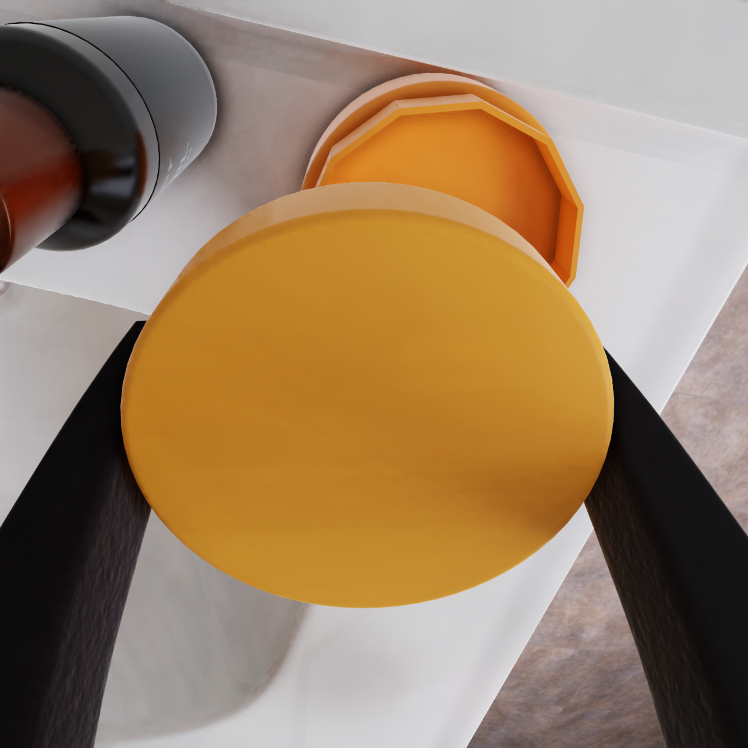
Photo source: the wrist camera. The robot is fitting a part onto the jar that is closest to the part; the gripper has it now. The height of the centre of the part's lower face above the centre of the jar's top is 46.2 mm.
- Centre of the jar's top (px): (442, 254)
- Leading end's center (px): (368, 396)
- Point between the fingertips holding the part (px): (365, 345)
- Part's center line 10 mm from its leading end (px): (369, 430)
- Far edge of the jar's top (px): (460, 371)
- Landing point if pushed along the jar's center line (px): (362, 289)
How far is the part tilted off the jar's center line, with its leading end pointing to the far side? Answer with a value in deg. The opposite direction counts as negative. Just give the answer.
1
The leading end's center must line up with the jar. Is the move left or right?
Right
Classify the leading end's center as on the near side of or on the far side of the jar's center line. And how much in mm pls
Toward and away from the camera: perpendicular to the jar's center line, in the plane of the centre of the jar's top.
Far side, 4.4 mm
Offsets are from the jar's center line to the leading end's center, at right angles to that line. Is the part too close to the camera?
No.
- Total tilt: 1 degree
